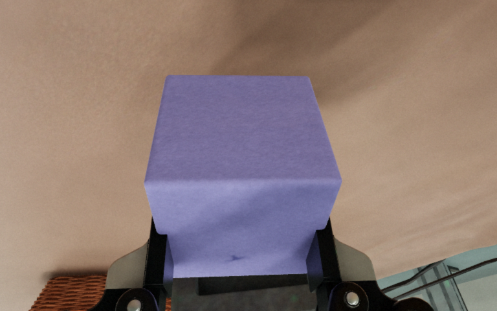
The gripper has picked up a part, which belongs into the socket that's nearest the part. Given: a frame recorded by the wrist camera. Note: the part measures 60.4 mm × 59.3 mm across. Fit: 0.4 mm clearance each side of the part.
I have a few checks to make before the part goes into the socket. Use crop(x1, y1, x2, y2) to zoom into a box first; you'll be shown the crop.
crop(110, 41, 380, 311)
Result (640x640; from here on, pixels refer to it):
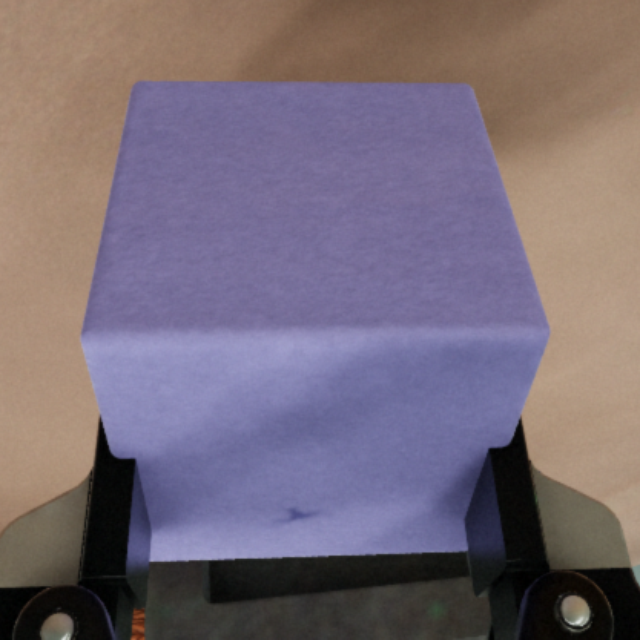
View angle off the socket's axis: 22°
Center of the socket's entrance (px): (333, 454)
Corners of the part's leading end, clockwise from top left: (166, 315), (427, 312), (473, 554), (138, 565)
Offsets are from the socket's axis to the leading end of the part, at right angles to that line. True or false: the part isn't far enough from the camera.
True
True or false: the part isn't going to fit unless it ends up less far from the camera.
False
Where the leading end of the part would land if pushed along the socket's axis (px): (301, 464)
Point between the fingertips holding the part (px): (306, 343)
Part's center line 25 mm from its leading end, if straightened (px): (304, 364)
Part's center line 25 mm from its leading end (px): (305, 343)
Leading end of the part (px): (302, 421)
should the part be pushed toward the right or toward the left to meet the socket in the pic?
toward the right
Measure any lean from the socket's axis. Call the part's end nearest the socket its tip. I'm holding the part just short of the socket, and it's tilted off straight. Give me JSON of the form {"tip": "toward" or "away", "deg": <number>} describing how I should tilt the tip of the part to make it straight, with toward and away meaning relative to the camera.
{"tip": "away", "deg": 10}
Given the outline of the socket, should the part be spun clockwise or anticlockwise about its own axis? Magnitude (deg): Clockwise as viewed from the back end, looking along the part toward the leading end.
4° anticlockwise
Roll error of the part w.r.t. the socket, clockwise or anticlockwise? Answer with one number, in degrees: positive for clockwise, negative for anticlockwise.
4
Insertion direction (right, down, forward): [-0.04, 0.56, 0.83]
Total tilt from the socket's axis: 10°
